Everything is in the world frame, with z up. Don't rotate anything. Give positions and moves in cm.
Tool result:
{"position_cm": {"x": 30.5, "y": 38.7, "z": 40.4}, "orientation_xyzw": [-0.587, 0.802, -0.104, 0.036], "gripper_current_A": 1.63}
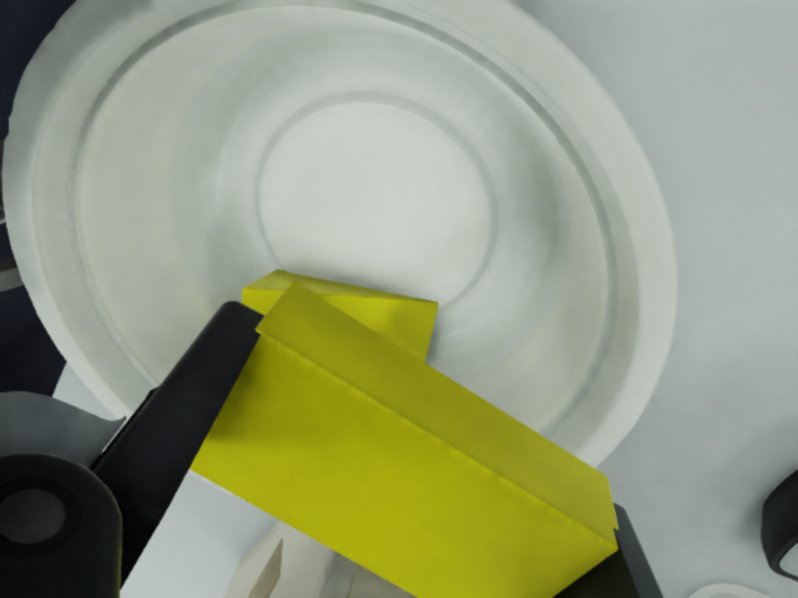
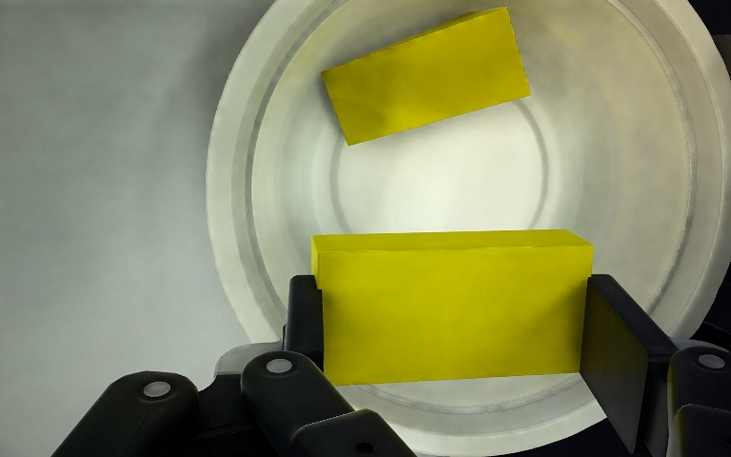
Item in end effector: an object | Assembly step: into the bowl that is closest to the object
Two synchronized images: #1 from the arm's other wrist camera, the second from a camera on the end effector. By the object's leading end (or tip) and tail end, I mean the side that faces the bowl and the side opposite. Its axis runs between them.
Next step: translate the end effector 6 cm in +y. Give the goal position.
{"x": 30.5, "y": 44.7, "z": 40.4}
